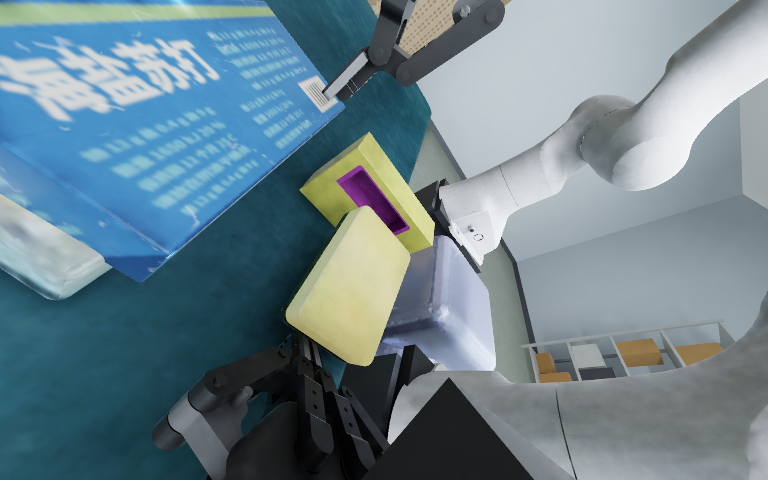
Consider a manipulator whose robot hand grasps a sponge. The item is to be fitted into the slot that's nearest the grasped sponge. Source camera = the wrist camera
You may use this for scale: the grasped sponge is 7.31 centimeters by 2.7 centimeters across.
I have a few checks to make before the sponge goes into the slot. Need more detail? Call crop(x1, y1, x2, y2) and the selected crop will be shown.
crop(250, 120, 510, 380)
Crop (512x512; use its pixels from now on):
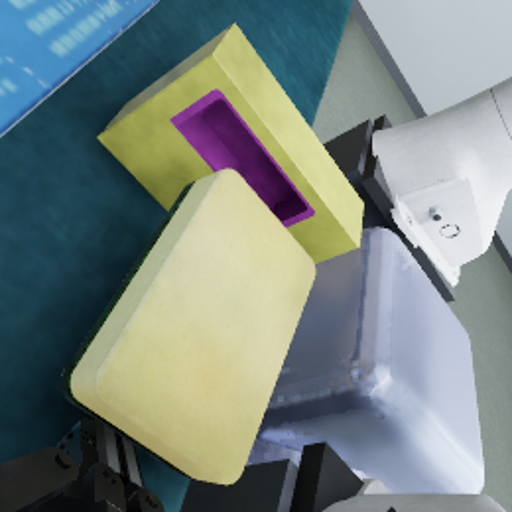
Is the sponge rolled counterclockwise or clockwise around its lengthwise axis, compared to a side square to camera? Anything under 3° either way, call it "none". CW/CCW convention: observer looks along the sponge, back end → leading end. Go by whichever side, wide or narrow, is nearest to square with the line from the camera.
Clockwise
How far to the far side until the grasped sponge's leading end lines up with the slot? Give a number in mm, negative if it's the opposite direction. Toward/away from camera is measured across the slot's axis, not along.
-6.0
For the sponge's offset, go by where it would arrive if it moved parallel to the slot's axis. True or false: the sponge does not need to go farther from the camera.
True
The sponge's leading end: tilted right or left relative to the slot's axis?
Right
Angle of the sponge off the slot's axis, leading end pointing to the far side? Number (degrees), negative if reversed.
-10.9
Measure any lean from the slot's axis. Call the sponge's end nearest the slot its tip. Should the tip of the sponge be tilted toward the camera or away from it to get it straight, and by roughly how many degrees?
Away from the camera, 10.9°
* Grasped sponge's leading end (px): (257, 222)
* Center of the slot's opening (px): (245, 168)
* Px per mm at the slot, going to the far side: 1.6
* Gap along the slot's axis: 29.4 mm
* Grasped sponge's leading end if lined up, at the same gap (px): (231, 202)
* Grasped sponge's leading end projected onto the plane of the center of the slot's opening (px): (269, 187)
